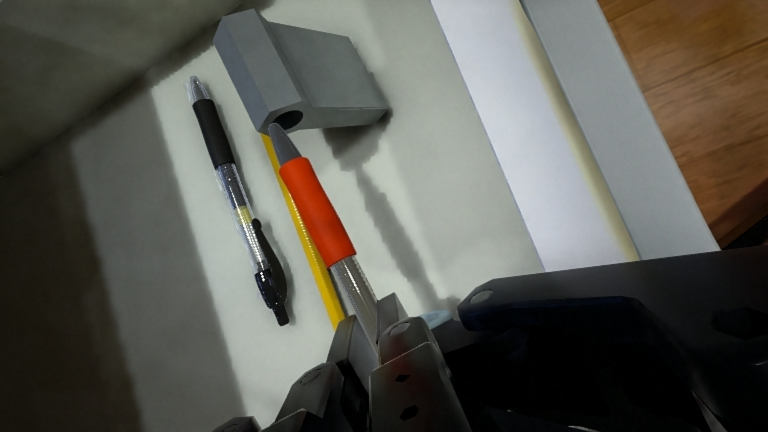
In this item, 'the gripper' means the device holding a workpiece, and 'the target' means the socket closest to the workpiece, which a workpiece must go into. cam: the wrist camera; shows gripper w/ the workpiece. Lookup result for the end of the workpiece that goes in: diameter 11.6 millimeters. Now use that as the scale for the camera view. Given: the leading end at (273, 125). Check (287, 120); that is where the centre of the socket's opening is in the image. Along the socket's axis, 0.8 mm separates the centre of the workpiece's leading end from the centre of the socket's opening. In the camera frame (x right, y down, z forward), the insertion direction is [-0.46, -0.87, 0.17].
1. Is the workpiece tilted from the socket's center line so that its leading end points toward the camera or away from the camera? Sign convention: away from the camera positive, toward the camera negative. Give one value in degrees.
1
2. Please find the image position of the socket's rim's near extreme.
(283, 112)
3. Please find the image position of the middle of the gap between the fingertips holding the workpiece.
(381, 332)
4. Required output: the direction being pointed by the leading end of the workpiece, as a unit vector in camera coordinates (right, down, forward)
[-0.47, -0.86, 0.19]
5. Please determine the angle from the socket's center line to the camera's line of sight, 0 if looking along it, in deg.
62
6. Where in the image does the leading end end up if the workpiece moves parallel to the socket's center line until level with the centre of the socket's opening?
(272, 124)
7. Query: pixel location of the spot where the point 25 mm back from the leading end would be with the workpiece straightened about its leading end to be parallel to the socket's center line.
(302, 185)
